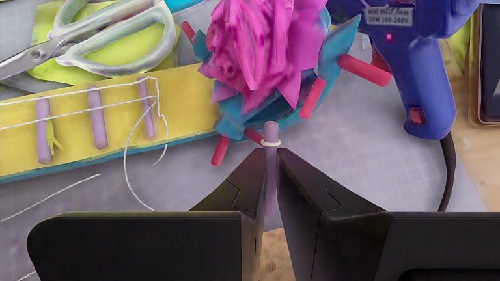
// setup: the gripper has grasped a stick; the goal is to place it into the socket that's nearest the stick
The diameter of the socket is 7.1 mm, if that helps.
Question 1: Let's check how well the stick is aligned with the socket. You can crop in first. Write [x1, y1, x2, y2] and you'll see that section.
[150, 110, 320, 280]
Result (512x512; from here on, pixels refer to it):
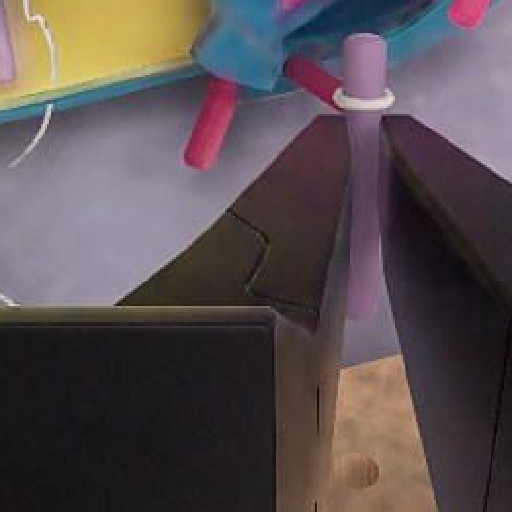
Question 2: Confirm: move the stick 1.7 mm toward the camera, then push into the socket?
Yes. It's already straight, so go ahead.
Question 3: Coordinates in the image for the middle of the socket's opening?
[355, 470]
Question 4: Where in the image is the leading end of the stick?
[357, 313]
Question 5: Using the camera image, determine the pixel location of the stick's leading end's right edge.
[377, 314]
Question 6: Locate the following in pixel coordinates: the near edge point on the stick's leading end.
[357, 325]
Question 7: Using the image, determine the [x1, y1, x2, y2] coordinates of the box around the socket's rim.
[331, 453, 379, 489]
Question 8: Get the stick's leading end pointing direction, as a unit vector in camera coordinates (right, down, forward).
[0.00, 0.96, 0.29]
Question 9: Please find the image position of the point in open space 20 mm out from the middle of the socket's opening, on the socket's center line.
[356, 358]
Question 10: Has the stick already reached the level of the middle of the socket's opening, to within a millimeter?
No
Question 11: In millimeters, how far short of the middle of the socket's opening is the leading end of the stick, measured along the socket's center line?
26.2 mm
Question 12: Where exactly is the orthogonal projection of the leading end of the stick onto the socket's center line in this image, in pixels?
[356, 321]
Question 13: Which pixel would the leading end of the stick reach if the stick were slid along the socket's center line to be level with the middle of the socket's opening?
[355, 462]
